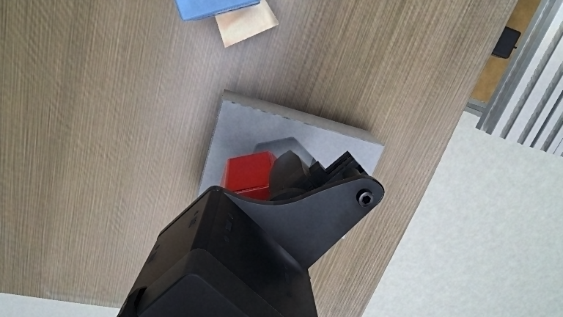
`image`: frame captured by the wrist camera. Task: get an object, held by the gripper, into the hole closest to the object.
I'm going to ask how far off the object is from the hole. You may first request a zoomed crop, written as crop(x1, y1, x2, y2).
crop(130, 40, 340, 250)
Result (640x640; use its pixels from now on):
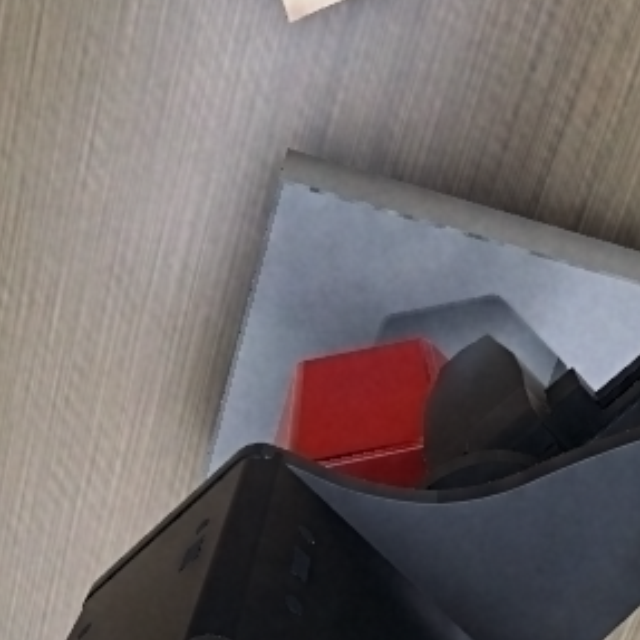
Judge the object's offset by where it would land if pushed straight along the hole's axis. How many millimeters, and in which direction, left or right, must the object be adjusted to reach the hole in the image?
16 mm, right
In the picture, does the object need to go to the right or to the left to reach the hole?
It needs to go to the right.
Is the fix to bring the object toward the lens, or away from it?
Away from the lens, 4 mm.
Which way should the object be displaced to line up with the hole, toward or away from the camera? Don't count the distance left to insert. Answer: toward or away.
away
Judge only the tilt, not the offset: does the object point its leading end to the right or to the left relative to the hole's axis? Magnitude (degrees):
0 degrees
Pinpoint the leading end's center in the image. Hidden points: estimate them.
x=386, y=447
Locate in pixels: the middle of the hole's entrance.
x=460, y=395
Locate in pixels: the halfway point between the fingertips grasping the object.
x=398, y=488
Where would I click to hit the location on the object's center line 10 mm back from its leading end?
x=389, y=473
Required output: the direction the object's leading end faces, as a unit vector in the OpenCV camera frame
[-0.11, -0.37, 0.92]
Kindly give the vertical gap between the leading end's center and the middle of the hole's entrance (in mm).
25 mm
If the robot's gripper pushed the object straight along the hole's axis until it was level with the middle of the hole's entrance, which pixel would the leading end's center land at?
x=381, y=392
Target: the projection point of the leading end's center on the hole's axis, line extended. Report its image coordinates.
x=474, y=450
